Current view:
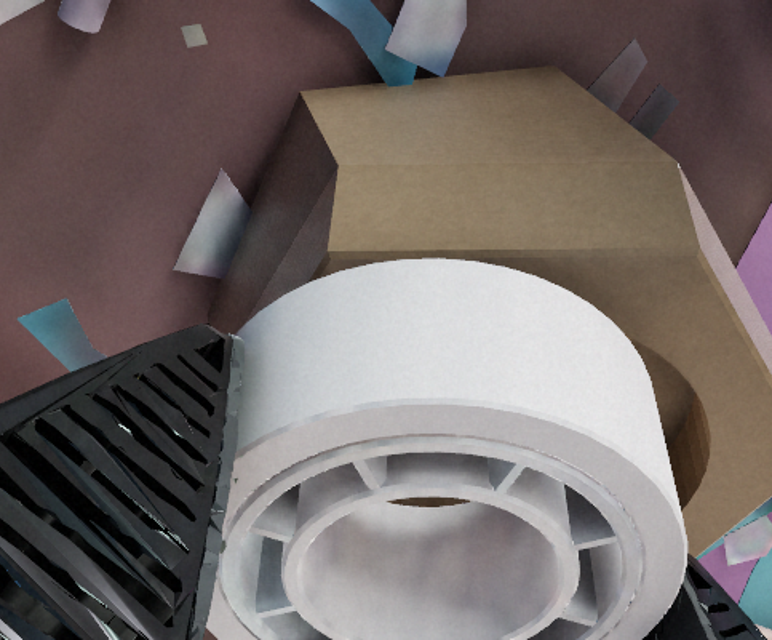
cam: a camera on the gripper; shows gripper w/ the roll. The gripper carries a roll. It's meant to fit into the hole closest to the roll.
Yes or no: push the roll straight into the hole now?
No. Move the roll 9.6 mm right and 25.5 mm away from the camera. Then push it straight in.
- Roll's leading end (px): (428,432)
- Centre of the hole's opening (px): (504,462)
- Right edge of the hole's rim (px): (709,459)
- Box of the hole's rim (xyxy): [303, 312, 710, 578]
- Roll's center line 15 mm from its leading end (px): (429,537)
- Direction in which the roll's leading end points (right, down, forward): [0.01, -0.66, 0.75]
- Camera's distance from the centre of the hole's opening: 15.7 cm
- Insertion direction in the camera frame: [0.03, -0.68, 0.74]
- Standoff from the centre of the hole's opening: 16.8 mm
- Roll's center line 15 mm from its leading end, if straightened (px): (426,539)
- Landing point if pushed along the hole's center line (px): (430,333)
